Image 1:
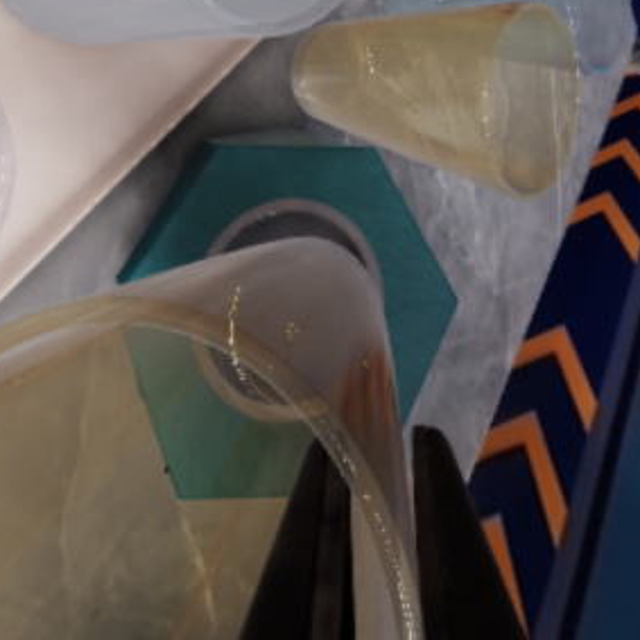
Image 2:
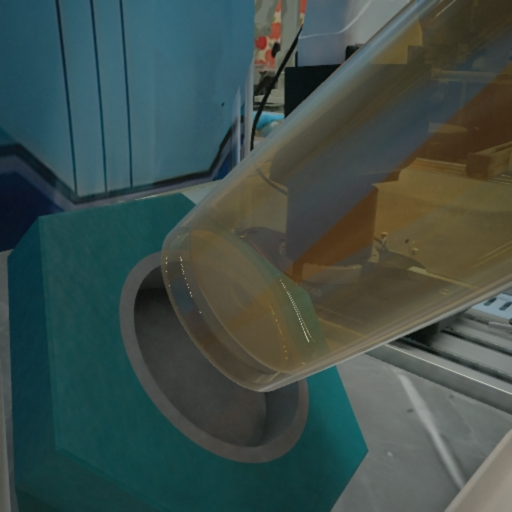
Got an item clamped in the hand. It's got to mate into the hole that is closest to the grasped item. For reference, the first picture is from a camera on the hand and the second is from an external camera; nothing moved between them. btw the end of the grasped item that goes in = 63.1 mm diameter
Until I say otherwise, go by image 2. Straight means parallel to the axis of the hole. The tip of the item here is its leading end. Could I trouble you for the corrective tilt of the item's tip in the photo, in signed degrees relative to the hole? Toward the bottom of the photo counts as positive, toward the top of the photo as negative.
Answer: +6°
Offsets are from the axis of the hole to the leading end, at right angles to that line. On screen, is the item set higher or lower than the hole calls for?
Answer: higher
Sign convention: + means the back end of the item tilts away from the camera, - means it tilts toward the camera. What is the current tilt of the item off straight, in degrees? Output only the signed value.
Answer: +9
